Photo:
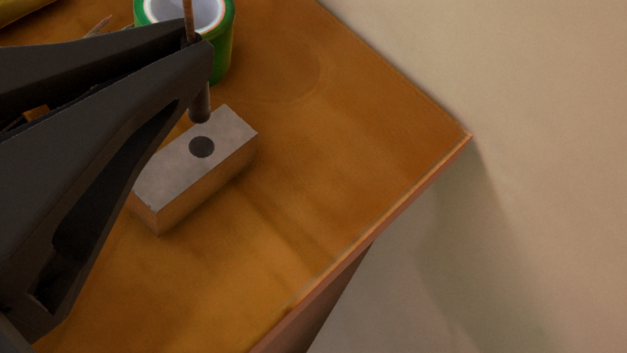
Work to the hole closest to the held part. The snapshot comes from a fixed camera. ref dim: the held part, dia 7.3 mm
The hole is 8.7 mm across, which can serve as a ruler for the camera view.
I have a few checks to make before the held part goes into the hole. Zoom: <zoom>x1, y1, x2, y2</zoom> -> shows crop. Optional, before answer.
<zoom>150, 60, 270, 180</zoom>
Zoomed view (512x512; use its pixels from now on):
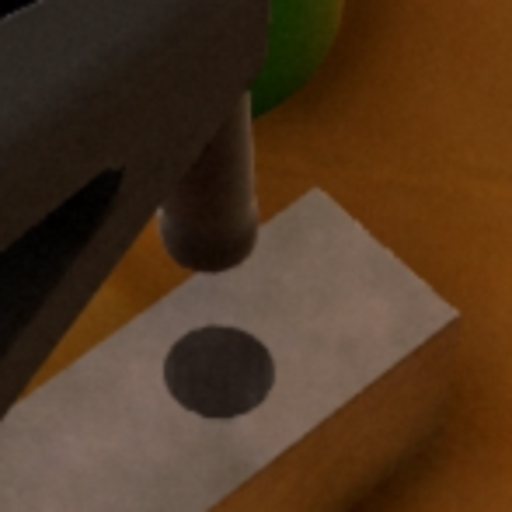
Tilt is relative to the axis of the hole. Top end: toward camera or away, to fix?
away
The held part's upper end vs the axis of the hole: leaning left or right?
Left
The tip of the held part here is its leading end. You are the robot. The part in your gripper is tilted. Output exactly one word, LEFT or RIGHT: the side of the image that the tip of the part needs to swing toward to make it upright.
LEFT
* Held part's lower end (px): (209, 231)
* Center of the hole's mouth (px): (219, 371)
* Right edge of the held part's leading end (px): (260, 233)
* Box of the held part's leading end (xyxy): [160, 186, 259, 276]
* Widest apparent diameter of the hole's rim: 112 px
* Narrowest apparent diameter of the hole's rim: 92 px
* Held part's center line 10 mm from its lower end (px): (203, 174)
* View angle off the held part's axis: 23.7°
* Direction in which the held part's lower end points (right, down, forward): [-0.12, 0.31, 0.94]
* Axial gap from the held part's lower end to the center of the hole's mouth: 19.1 mm
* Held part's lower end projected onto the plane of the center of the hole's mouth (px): (205, 368)
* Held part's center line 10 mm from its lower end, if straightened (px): (212, 150)
